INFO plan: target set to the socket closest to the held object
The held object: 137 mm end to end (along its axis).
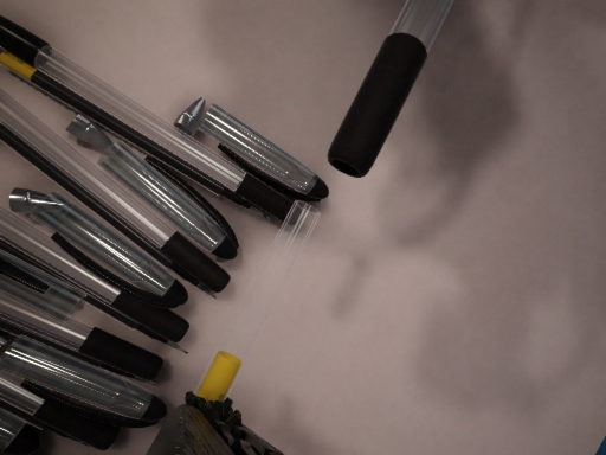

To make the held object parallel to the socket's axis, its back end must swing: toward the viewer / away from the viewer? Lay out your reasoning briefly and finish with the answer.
If it were straight, the held object would be seen about 84° from end-on
It's seen about 77° from end-on
Its back end leans 84 - 77 = 7° toward the viewer, so its leading end points away from the viewer
Answer: away
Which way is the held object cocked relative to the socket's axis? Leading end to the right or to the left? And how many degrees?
0 degrees
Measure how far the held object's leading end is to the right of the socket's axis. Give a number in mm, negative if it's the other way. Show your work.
Leading end at (307, 207), socket at (345, 167)
Gap along the axis ≈ 10.9 mm
Pushed straight in, it lands at (332, 158)
Its miss has a component of 15.3 px to the left
Scale that way ≈ 5.03 px/mm
Offset = 15.3 / 5.03 = 3.0 mm
Answer: -3.0
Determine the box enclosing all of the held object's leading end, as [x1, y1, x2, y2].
[294, 200, 320, 214]
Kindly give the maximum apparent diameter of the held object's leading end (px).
29
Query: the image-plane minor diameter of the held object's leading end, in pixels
7
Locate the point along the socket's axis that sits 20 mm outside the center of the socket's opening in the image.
(300, 255)
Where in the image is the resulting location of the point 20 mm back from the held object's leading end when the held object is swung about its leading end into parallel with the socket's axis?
(260, 299)
